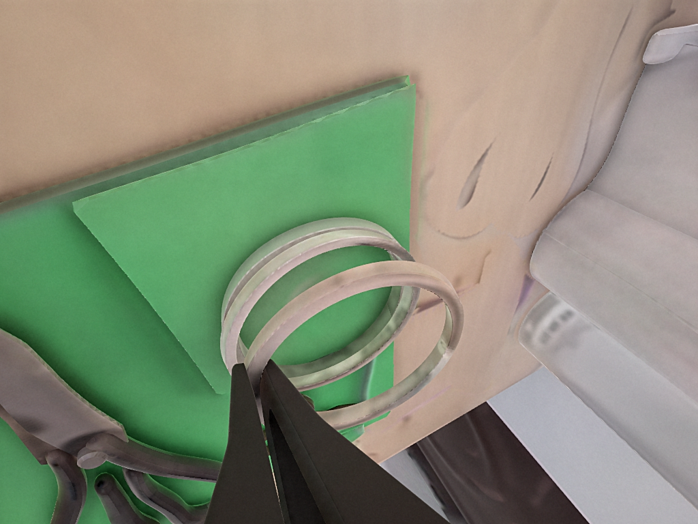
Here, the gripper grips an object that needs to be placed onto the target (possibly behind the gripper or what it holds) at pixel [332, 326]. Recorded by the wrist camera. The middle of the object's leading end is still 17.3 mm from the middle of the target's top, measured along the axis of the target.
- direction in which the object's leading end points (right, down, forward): [-0.37, -0.60, 0.70]
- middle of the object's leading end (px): (359, 352)
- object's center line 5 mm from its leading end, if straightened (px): (365, 362)
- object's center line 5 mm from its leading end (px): (364, 362)
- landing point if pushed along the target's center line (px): (339, 321)
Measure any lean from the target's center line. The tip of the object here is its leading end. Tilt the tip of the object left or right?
Left
